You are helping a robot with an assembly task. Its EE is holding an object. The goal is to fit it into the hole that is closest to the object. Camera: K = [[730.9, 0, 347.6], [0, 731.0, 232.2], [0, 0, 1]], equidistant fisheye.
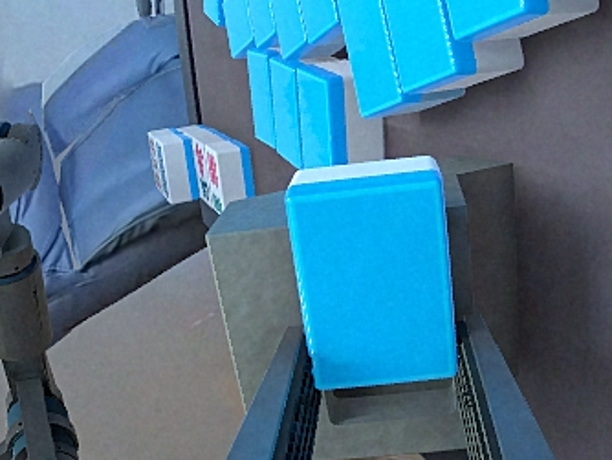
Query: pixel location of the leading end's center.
(374, 256)
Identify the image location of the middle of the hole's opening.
(382, 342)
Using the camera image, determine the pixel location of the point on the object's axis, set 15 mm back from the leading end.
(374, 276)
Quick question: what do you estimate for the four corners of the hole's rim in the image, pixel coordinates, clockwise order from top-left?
(301, 263), (441, 247), (456, 413), (330, 425)
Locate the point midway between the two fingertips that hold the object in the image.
(386, 361)
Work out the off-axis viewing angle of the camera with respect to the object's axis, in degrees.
19
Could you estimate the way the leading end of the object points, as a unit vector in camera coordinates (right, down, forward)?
[0.03, -0.29, 0.96]
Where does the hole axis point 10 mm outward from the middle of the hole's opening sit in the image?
(382, 359)
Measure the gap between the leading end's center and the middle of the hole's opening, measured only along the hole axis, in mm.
2
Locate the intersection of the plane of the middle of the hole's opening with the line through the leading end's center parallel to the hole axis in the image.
(375, 253)
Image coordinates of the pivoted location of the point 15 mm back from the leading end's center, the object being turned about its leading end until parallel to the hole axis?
(373, 278)
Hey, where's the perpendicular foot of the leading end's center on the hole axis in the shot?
(382, 346)
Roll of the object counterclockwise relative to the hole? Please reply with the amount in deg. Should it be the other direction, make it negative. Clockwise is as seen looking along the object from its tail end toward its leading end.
-1
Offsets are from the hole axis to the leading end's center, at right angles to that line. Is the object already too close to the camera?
Yes
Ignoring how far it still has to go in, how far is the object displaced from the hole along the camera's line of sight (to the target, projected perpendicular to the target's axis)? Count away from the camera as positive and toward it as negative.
-27 mm
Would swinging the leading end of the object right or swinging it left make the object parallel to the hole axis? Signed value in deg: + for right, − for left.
1
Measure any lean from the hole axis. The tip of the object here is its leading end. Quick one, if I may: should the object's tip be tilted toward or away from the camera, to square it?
Toward
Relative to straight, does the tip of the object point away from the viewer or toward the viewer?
away
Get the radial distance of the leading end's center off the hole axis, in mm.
27
